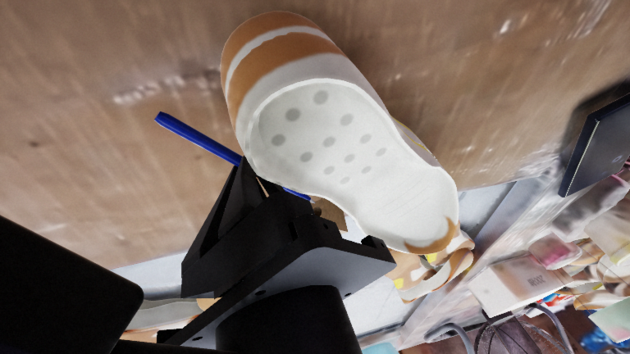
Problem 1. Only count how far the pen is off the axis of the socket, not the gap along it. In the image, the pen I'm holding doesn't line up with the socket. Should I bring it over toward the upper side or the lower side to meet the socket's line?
lower
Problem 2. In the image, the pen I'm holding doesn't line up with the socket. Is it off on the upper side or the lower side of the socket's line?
upper
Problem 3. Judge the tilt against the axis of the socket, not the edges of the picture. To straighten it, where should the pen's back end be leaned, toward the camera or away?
It should be leaned toward the camera.
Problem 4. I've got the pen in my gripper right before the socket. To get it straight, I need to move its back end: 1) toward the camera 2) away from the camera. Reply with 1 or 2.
1
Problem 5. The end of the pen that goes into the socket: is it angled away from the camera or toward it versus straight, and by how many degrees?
Toward the camera, 14°
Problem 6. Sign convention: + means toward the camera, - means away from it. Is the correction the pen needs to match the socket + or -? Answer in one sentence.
The correction is +.
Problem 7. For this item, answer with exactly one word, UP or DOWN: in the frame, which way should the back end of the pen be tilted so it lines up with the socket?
DOWN
